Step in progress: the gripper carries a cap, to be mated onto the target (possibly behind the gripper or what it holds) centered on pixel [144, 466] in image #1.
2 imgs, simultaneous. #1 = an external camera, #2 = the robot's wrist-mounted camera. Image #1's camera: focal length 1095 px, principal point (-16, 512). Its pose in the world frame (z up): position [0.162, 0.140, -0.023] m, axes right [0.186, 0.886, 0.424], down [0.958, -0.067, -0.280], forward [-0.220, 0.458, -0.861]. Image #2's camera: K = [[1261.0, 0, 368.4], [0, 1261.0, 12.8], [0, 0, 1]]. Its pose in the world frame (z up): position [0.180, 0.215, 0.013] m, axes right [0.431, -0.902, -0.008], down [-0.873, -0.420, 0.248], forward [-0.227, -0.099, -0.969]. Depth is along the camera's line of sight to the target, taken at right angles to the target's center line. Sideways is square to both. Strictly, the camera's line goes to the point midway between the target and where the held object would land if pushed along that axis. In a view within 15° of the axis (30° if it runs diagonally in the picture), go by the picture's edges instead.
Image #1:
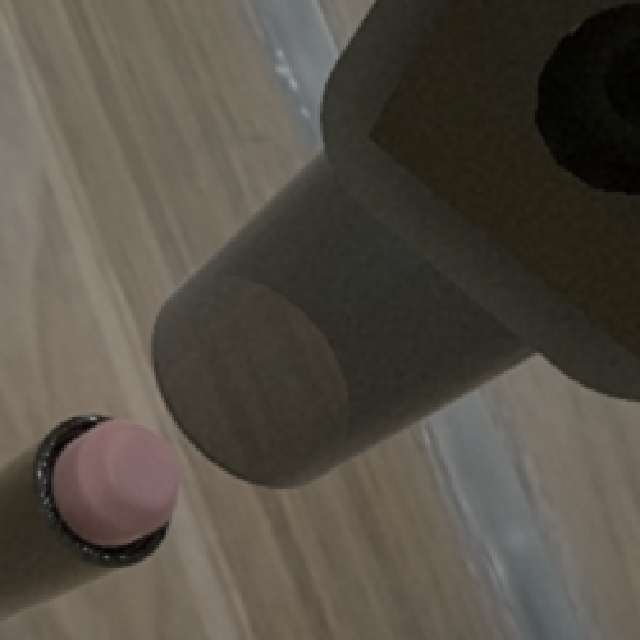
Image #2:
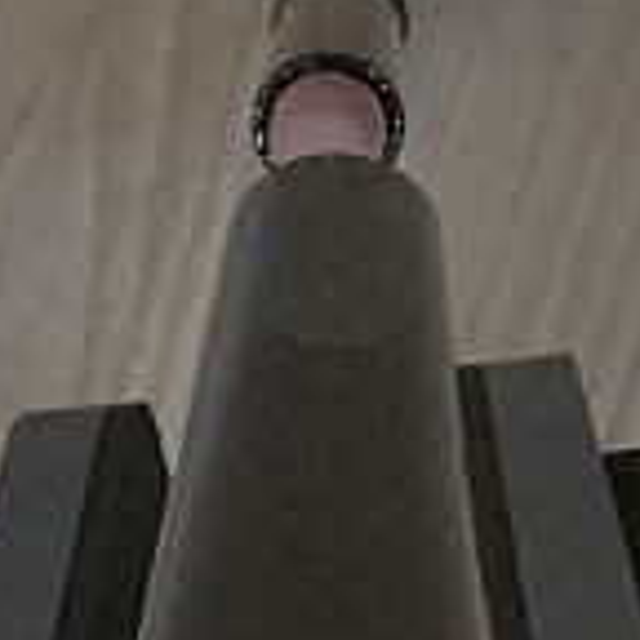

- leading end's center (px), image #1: (254, 377)
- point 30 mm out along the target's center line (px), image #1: (379, 332)
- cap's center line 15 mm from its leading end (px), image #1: (388, 277)
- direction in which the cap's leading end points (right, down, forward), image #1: [-0.38, 0.34, 0.86]
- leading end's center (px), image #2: (335, 253)
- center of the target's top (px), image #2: (325, 150)
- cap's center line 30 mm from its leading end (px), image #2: (322, 499)
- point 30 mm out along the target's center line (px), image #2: (308, 292)
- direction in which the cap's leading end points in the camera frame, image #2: [0.00, -0.32, 0.95]
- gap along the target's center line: 19.4 mm
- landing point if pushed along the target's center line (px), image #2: (342, 168)
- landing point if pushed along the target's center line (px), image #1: (122, 458)

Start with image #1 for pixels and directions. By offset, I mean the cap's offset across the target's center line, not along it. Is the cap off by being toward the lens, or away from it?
Toward the lens, 1.8 mm.

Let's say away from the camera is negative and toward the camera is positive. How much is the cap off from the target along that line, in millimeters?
+1.8 mm

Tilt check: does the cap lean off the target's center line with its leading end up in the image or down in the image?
down

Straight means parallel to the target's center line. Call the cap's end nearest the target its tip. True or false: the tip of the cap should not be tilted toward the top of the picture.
False

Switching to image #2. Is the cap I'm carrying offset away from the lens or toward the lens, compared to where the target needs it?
It's offset away from the lens.
